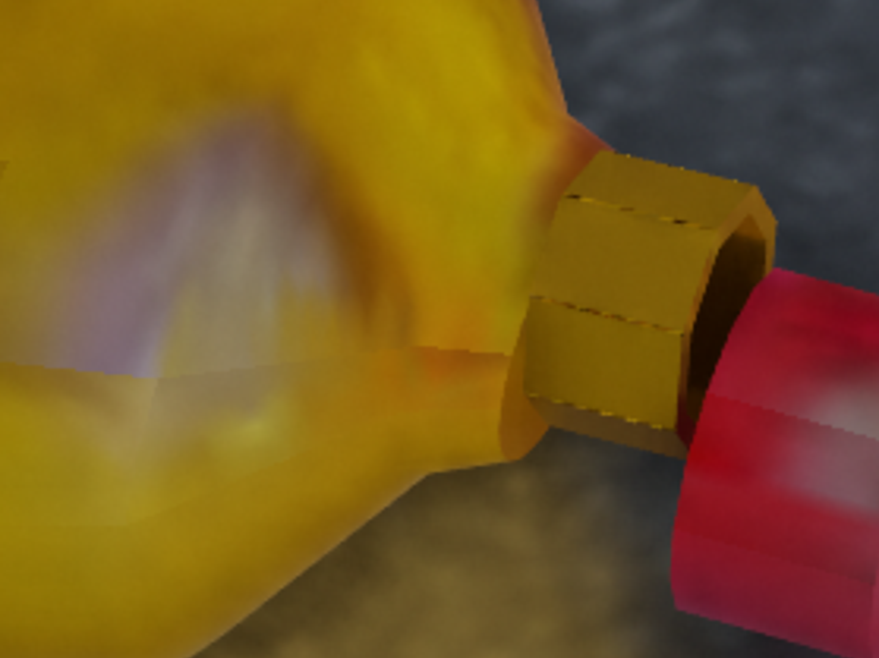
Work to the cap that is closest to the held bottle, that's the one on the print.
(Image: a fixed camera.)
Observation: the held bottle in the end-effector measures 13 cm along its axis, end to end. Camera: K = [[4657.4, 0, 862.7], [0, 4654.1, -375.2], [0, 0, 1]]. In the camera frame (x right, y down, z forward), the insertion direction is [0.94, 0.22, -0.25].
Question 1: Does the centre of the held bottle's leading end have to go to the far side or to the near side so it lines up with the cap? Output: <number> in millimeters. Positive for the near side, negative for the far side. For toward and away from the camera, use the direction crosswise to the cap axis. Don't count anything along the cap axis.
-2.7
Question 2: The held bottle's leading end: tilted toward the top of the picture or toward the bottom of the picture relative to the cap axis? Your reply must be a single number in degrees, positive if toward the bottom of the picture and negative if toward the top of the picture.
-2
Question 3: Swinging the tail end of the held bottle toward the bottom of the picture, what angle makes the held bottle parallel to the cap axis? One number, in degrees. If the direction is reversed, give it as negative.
-2
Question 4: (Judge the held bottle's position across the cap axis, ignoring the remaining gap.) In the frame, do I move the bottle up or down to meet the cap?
down
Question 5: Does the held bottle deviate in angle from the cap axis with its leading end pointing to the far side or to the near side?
Near side
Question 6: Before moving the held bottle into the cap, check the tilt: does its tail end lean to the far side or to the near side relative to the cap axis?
Far side
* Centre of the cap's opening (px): (736, 440)
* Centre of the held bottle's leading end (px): (727, 324)
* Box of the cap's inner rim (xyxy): [681, 290, 790, 589]
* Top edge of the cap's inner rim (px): (778, 289)
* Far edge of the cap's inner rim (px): (771, 448)
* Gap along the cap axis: 1.6 mm
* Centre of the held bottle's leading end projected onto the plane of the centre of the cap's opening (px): (754, 332)
